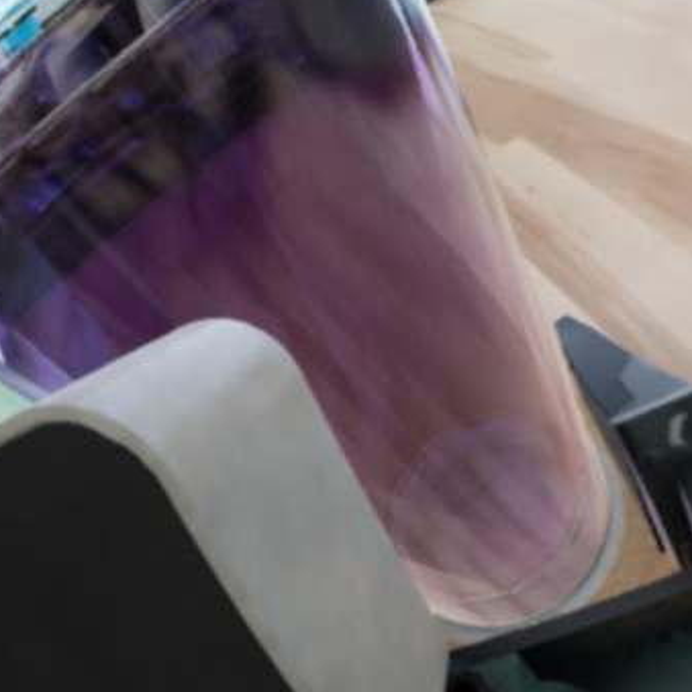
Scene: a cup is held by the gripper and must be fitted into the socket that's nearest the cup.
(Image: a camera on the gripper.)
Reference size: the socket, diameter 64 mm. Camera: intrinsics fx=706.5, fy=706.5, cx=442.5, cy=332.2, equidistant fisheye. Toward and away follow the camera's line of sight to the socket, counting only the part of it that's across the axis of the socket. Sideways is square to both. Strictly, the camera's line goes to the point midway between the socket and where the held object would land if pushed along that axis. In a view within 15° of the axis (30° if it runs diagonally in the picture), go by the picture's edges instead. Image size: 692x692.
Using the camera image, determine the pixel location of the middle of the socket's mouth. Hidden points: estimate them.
(500, 524)
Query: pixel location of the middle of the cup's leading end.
(500, 520)
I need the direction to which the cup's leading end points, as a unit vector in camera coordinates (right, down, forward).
[0.42, 0.59, 0.68]
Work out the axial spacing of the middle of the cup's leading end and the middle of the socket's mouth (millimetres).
7.2 mm
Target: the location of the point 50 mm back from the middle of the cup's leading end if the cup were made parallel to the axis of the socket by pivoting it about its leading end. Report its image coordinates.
(420, 432)
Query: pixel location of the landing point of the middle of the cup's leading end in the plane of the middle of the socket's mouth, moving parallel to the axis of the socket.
(509, 530)
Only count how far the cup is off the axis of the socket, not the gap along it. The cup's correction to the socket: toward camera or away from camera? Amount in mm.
Away from camera, 3.4 mm.
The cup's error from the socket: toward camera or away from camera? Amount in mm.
Toward camera, 3.4 mm.
